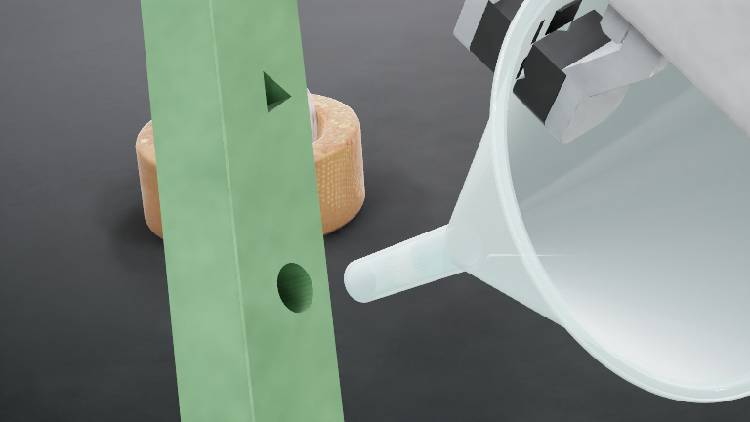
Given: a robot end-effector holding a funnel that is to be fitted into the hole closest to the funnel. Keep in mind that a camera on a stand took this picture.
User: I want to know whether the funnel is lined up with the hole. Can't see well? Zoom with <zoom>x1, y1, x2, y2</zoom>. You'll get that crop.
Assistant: <zoom>190, 112, 500, 422</zoom>
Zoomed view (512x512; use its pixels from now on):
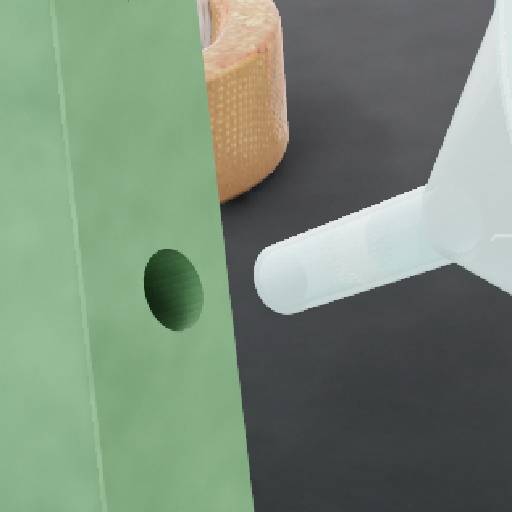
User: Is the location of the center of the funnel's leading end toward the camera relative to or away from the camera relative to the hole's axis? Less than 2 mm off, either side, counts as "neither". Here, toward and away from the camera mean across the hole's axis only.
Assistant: neither
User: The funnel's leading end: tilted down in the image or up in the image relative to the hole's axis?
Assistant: down
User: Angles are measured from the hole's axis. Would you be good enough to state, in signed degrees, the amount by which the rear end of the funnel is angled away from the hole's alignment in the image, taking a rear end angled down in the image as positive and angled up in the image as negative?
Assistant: -3°
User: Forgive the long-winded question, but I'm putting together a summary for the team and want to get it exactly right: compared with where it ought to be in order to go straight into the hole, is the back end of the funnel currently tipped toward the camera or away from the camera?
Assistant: Toward
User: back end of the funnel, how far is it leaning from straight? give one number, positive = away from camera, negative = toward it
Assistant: -13°
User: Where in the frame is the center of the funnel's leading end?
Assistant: [283, 279]
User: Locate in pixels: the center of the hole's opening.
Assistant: [173, 290]
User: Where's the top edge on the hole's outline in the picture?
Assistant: [162, 249]
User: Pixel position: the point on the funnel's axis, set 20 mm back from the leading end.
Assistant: [365, 250]
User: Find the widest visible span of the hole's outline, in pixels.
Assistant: 85 px
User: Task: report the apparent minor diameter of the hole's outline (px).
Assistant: 57 px
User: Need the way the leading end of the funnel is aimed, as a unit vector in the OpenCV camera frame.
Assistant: [-0.57, 0.23, 0.79]
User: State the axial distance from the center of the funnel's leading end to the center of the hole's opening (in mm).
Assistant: 22 mm
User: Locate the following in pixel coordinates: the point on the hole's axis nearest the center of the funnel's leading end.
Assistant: [284, 259]
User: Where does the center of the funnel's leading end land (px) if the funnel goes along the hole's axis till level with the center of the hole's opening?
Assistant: [172, 309]
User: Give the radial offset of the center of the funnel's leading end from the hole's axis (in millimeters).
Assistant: 3 mm
